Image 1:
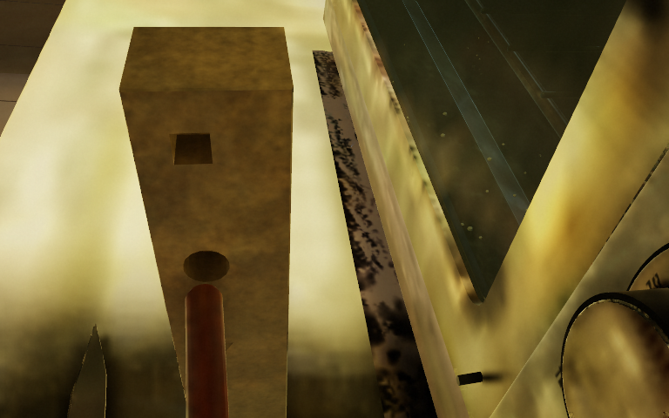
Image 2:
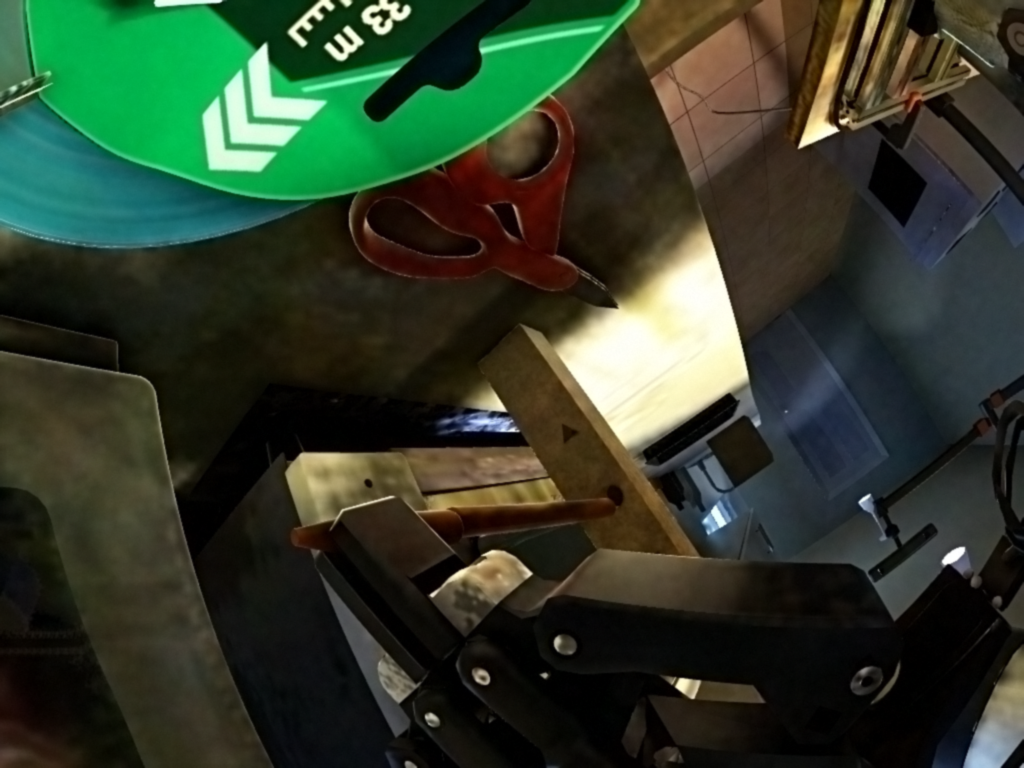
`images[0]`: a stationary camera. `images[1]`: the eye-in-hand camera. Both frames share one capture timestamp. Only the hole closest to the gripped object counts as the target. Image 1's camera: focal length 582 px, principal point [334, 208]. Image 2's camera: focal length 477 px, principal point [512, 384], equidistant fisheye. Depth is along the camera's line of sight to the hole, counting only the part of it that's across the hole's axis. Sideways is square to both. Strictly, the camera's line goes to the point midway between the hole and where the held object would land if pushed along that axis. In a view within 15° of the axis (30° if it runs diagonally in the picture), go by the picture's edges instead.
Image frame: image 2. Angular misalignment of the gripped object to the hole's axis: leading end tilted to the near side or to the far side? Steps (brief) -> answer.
If it were straight, the gripped object would be seen about 21° from end-on
It's seen about 25° from end-on
Its rear end leans 25 - 21 = 4° to the far side, so its leading end points to the near side
Final answer: near side

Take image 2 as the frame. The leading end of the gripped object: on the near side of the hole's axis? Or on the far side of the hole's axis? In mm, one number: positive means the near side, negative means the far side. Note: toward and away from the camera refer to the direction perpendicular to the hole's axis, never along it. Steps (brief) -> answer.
Image 2: leading end at [608, 507], hole at [611, 496]
Image 1: leading end at [203, 291], hole at [206, 266]
Let g be the gap along the axis, d the offset away from image 2's camera, and s the offset downward in image 2
s ≈ 4.6 mm
In image 2 it looks 3.0 mm out along the axis: 0.34 g + 0.94 d - 0.03 s = 3.0
In image 1 it looks 6.1 mm out along the axis: 0.75 g + 0.1 d - 0.65 s = 6.1
Solving: g = 12.3 mm, d = -1.1 mm
Final answer: 1.1

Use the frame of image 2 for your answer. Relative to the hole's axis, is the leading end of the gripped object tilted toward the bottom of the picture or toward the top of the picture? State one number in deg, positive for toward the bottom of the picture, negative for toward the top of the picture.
6

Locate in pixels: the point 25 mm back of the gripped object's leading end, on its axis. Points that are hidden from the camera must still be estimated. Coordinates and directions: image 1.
[206, 390]

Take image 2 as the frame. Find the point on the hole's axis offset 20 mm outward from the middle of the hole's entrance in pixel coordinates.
[597, 501]

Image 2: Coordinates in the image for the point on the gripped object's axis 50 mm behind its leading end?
[551, 515]

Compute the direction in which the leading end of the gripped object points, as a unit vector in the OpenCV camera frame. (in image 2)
[0.59, 0.17, 0.79]

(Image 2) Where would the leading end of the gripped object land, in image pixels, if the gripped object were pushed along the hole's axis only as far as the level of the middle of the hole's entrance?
[616, 504]

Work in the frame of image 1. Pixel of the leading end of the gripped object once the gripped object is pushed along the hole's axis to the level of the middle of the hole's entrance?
[205, 254]

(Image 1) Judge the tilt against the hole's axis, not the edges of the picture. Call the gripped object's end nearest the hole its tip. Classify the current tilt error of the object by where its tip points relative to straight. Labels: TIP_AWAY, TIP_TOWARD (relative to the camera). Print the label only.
TIP_TOWARD

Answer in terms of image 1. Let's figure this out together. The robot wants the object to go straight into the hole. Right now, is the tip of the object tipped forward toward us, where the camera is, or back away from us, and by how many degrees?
Forward toward us, 7 degrees.
